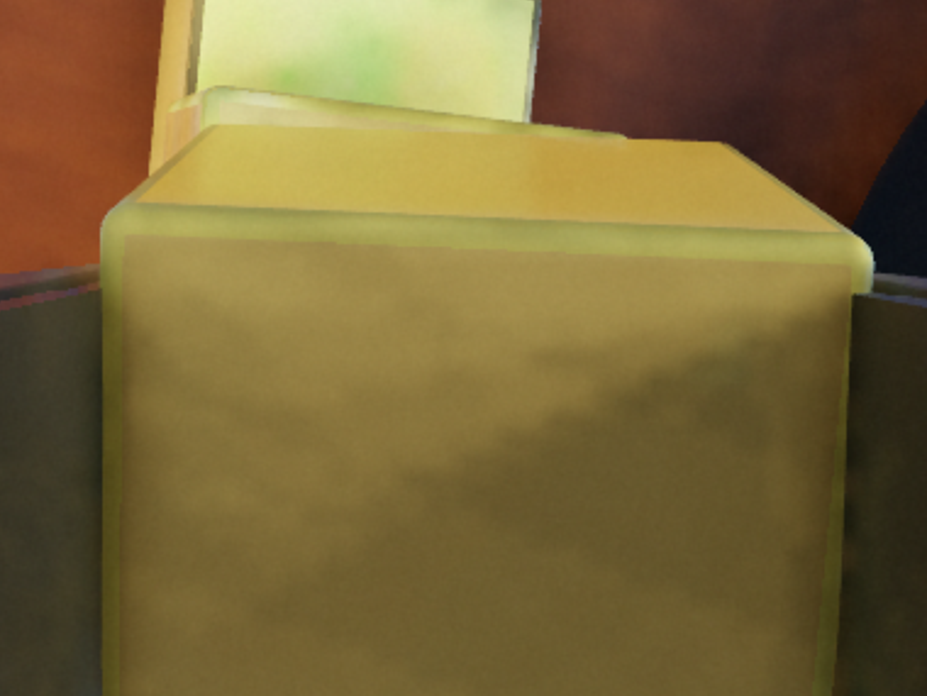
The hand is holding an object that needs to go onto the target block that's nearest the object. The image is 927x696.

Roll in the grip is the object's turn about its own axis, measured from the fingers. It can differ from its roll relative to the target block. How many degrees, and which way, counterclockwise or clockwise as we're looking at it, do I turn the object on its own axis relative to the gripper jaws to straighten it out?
2 degrees counterclockwise
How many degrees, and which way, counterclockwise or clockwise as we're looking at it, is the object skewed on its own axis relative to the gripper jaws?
2 degrees clockwise
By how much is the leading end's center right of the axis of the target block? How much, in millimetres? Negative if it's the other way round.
-0.3
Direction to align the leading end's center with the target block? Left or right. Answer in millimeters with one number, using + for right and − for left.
0.3
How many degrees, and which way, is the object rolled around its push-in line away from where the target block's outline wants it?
4° counterclockwise.
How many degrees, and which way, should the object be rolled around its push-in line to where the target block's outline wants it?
4° clockwise.
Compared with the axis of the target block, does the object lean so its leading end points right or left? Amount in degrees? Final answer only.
Right, 14°
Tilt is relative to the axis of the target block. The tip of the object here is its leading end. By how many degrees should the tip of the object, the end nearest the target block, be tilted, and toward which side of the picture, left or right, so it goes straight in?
14° to the left
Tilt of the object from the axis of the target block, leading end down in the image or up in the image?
Up
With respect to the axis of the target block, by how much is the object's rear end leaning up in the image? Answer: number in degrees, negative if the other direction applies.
-8
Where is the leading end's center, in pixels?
[459, 383]
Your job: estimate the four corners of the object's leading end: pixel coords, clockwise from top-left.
[199, 115], [744, 141], [703, 636], [187, 614]
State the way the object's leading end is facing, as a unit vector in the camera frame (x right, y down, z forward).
[-0.01, -0.18, 0.98]
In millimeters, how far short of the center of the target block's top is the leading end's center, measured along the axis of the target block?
Hard to tell when looking along the axis: probably 8 to 20 mm. A look from the side would help.
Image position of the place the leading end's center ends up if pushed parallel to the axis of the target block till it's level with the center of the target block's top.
[402, 354]
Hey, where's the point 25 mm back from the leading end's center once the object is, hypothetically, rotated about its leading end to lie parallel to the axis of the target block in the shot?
[614, 463]
